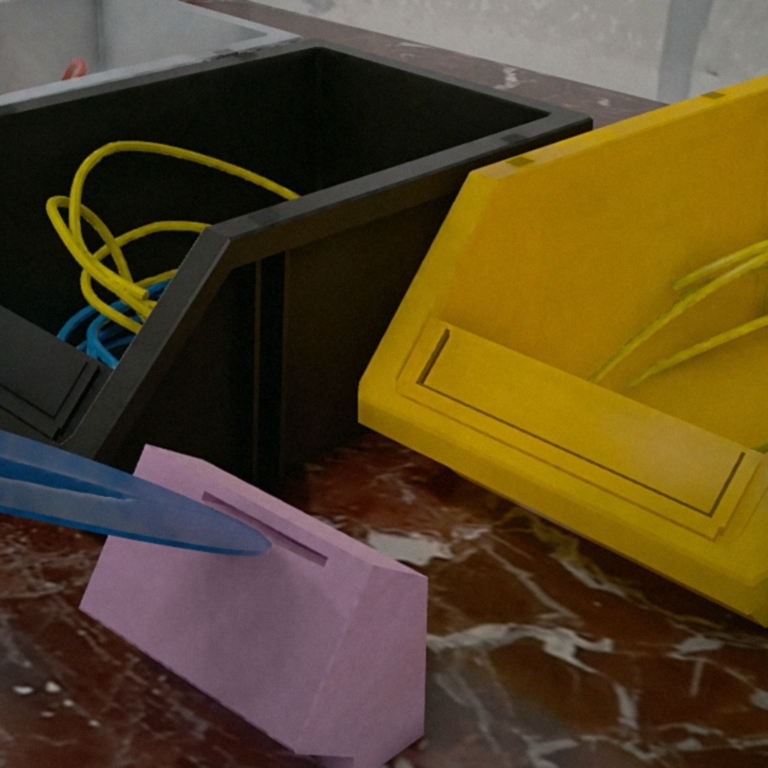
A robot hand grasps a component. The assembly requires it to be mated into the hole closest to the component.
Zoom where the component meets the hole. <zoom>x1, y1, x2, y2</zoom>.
<zoom>20, 300, 420, 700</zoom>
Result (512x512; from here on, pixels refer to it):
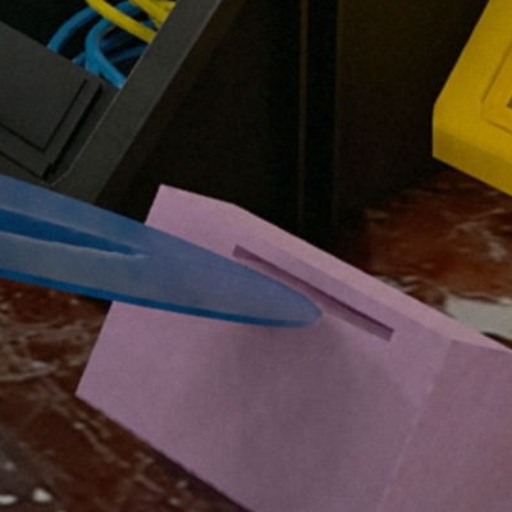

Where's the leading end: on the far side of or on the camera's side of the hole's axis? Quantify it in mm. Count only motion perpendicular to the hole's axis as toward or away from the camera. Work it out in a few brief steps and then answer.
Leading end at [290, 291], hole at [308, 293]
Gap along the axis ≈ 4.8 mm
Pushed straight in, it lands at [310, 296]
Its miss has a component of 2.5 px towards the camera
Scale that way ≈ 4.92 px/mm
Offset = 2.5 / 4.92 = 0.5 mm
=> Camera's side, 0.5 mm

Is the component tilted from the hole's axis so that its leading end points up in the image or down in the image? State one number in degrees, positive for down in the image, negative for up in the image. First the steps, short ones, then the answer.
Leading end at [290, 291]
50 mm back along its center line: [41, 229]
If it were straight, that would be at [43, 233]
The difference has a component of 3.7 px up in the image
At about 7.67 px/mm, that's 3.7 / 7.67 = 0.5 mm
Its tail end leans asin(0.5 / 50) = 1° that way, so its leading end points down in the image
=> 1
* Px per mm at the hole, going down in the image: 6.6
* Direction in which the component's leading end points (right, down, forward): [0.58, 0.24, 0.78]
